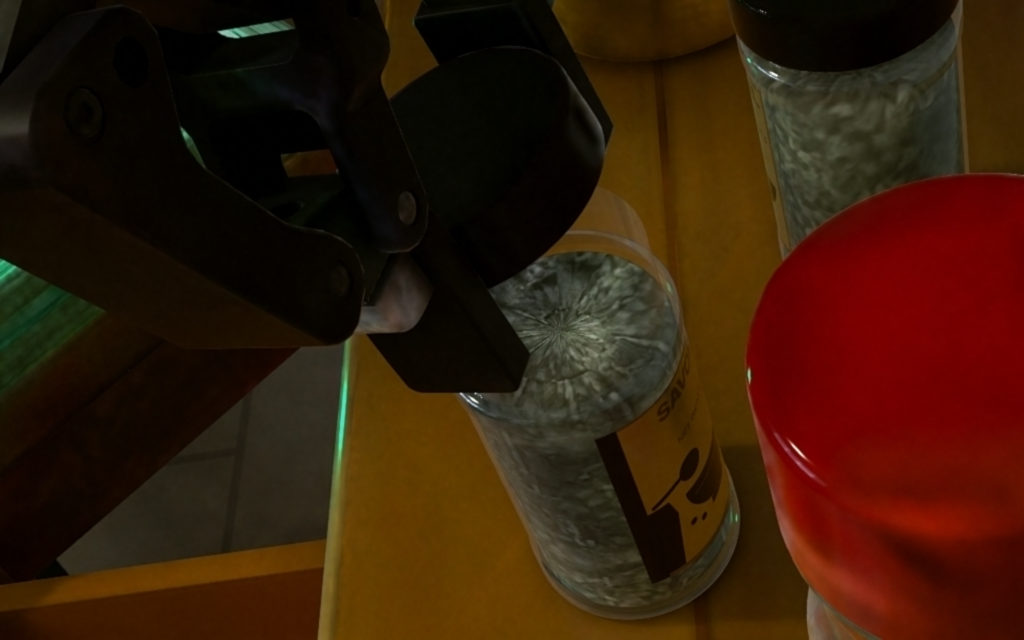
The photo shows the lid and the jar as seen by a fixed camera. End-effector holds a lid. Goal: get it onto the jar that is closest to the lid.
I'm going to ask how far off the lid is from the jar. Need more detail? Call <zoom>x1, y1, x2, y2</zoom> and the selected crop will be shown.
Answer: <zoom>210, 0, 830, 620</zoom>
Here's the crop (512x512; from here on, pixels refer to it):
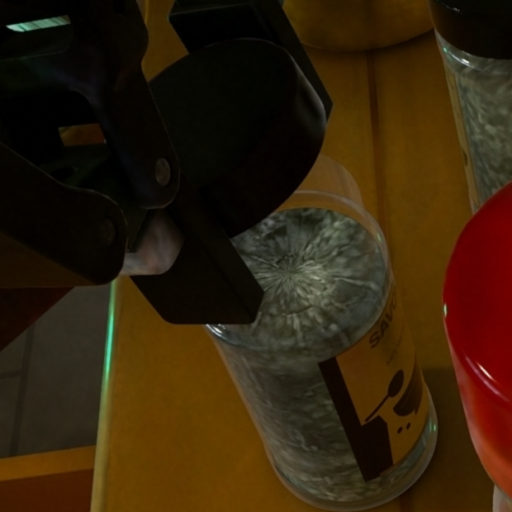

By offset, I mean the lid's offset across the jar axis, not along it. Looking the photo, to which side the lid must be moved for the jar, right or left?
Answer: Right

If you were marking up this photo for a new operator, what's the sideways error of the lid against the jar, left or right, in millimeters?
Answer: Left, 3.6 mm

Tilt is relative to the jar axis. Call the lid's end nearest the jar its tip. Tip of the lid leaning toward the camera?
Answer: Yes

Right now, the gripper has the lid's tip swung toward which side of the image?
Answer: Right

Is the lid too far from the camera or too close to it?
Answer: Too far from the camera, by 3.0 mm.

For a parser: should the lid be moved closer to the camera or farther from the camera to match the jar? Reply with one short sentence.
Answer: It should be moved closer to the camera.
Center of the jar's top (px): (285, 263)
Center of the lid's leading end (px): (226, 162)
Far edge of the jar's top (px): (258, 195)
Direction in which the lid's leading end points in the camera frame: [0.48, 0.60, 0.63]
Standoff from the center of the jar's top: 31.3 mm
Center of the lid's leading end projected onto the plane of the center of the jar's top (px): (265, 259)
